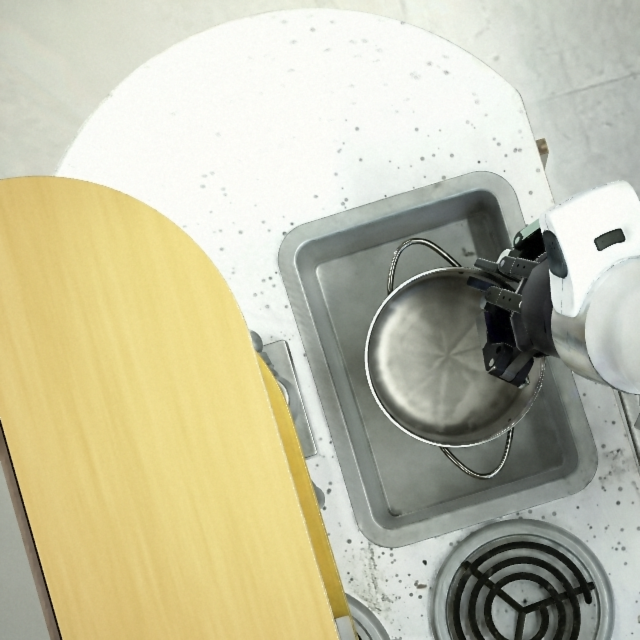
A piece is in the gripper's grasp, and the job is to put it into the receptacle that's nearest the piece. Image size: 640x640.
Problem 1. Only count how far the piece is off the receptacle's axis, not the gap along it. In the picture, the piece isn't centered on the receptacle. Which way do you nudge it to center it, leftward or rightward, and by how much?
Leftward, 8.8 mm

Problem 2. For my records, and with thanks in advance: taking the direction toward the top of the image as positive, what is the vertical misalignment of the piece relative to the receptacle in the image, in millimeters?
-1.4 mm

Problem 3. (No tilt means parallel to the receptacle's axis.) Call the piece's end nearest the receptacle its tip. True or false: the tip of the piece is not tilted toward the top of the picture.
False

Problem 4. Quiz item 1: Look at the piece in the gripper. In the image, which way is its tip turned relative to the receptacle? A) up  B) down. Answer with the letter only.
A

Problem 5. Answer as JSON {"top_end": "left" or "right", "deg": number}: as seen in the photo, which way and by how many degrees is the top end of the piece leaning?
{"top_end": "right", "deg": 4.9}

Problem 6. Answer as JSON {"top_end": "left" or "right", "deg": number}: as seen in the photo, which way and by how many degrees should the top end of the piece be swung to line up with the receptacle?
{"top_end": "left", "deg": 4.9}
